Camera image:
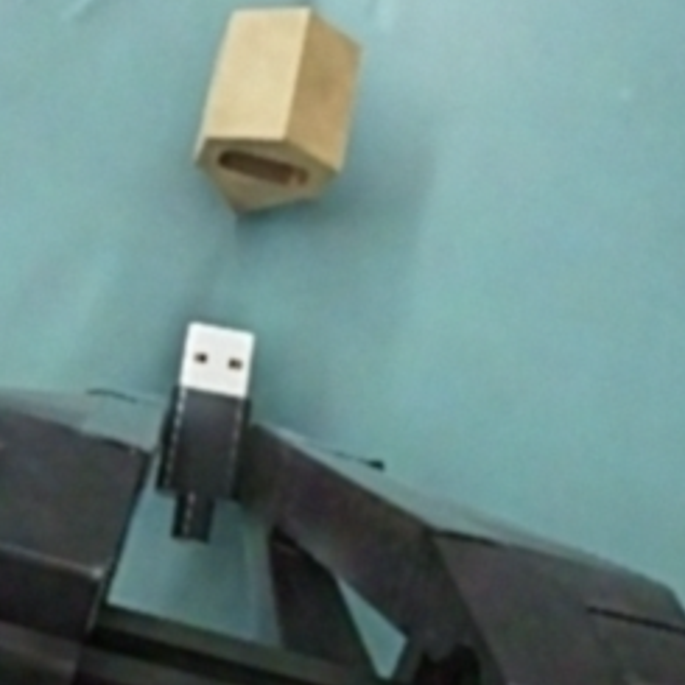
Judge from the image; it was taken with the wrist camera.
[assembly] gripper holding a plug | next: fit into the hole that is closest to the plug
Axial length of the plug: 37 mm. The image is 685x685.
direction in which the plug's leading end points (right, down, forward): [0.17, -0.86, 0.48]
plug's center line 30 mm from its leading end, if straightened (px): (186, 502)
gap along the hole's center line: 31.2 mm
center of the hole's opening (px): (263, 169)
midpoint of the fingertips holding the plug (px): (207, 434)
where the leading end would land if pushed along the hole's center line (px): (253, 179)

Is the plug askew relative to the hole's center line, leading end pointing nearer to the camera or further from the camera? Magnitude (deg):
further, 9.4°

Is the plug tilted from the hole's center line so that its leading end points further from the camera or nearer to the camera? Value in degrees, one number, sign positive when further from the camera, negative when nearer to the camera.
9.4

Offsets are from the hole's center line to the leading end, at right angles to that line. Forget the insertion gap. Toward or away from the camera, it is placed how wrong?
Too far away from the camera

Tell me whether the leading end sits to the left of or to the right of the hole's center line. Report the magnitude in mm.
left, 1.4 mm

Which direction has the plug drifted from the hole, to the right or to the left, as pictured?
It has drifted to the left.

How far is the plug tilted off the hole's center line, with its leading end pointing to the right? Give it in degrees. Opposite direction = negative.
-2.9

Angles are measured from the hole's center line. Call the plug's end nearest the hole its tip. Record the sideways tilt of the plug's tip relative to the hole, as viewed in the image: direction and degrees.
Left, 2.9°

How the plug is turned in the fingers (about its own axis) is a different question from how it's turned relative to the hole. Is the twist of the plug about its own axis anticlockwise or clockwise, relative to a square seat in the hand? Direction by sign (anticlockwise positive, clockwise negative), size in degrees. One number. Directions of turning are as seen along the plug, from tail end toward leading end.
4.2
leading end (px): (221, 334)
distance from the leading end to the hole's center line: 5.8 mm
